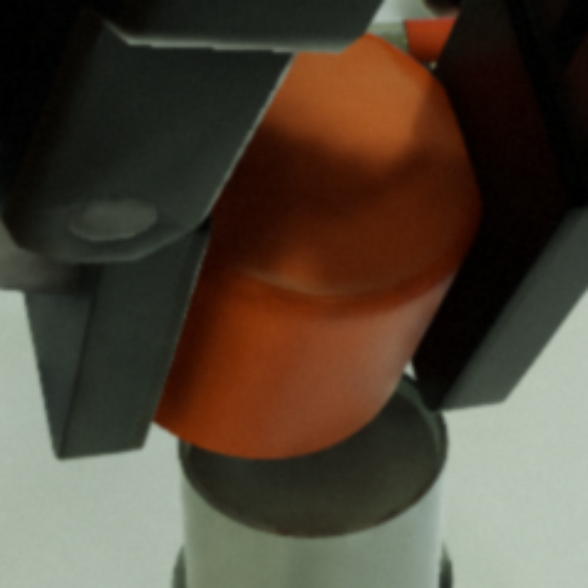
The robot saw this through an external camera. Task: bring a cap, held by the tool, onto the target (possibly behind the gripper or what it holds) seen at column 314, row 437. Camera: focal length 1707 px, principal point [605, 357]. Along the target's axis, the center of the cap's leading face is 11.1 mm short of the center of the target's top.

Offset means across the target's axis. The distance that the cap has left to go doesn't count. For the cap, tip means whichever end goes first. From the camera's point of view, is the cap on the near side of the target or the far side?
The far side.

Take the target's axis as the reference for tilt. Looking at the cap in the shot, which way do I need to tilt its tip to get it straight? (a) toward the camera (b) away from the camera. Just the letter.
a

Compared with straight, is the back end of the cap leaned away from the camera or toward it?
Toward the camera

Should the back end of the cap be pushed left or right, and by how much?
Left, 12°

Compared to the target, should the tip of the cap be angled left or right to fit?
Right.

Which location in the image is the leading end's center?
[252, 315]

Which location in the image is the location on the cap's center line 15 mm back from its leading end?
[287, 223]

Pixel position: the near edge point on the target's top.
[317, 538]

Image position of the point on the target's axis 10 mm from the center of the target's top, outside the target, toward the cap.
[314, 355]

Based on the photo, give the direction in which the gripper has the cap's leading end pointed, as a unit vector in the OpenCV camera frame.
[-0.35, 0.47, 0.81]

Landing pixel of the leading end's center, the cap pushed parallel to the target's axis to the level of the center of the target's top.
[255, 407]

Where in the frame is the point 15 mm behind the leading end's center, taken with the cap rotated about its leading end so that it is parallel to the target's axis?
[248, 176]

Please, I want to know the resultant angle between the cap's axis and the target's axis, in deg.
22
